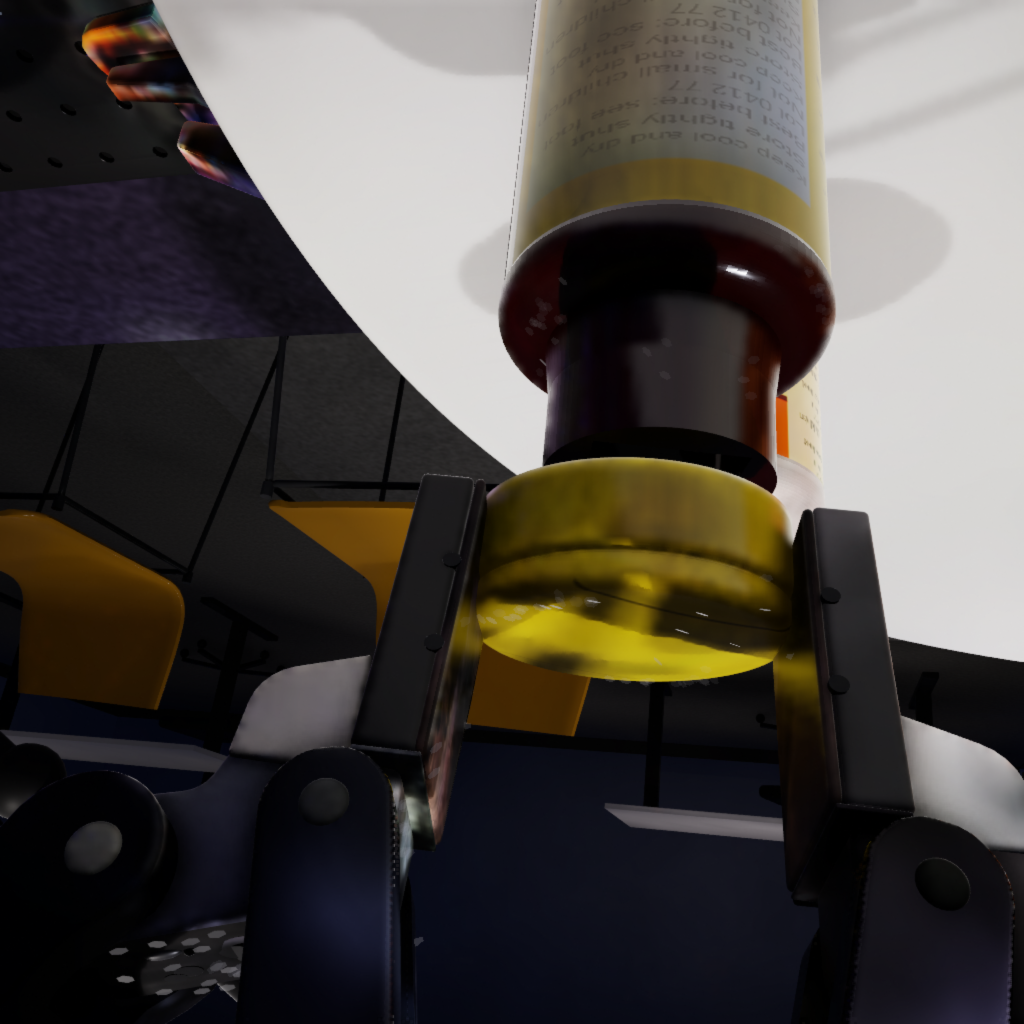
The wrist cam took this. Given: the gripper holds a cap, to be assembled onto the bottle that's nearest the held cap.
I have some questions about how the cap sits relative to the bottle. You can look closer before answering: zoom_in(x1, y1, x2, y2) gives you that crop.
zoom_in(290, 200, 860, 770)
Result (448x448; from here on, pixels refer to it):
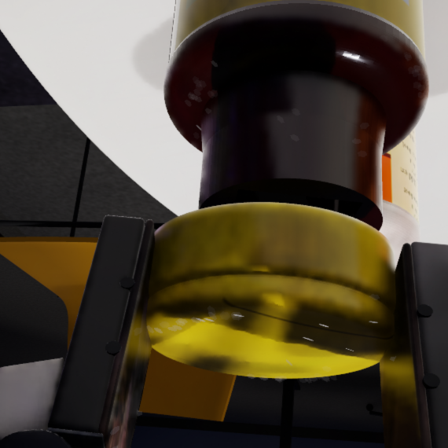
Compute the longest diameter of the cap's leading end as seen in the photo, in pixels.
247 px
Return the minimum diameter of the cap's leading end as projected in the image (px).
99 px
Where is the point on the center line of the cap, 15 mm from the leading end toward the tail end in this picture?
(265, 347)
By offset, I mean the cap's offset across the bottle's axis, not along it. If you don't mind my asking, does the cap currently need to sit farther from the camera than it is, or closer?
farther
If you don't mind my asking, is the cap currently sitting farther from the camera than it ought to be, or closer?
closer
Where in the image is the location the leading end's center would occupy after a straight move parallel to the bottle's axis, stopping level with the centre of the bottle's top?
(271, 200)
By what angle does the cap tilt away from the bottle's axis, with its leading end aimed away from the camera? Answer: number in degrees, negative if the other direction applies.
1
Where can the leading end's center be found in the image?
(268, 259)
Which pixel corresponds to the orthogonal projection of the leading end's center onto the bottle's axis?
(286, 278)
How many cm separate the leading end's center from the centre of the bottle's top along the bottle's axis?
1.08 cm
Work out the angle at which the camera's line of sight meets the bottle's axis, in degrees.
65°
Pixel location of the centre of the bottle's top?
(288, 222)
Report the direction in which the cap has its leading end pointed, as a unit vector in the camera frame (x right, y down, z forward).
[0.09, -0.91, 0.41]
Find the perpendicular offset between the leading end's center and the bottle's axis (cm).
0.89 cm
